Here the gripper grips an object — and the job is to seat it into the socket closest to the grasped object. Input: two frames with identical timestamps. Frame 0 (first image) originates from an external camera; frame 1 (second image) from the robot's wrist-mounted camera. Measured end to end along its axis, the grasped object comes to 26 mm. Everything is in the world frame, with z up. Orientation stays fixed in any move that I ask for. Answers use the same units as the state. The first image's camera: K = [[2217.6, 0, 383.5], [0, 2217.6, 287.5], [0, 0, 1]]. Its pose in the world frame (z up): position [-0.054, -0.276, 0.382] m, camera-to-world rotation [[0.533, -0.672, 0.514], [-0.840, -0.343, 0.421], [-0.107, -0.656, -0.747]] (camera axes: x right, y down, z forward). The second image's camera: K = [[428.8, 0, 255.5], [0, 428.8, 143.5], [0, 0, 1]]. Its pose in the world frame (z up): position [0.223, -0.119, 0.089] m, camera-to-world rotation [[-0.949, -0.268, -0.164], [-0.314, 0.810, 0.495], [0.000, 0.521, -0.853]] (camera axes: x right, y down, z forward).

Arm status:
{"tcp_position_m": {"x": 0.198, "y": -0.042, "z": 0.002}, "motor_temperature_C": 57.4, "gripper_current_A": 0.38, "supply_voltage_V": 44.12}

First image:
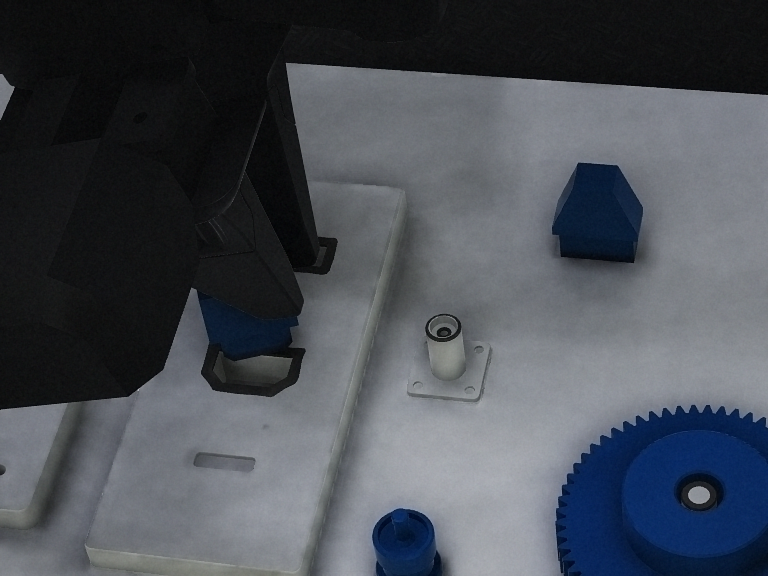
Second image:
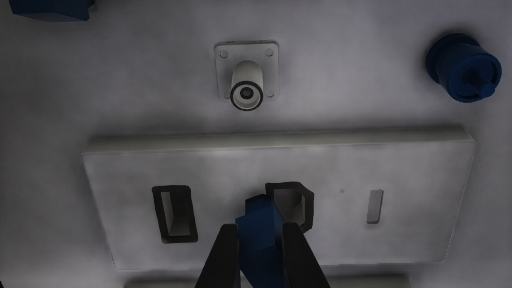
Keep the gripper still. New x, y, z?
{"x": 0.198, "y": -0.042, "z": 0.002}
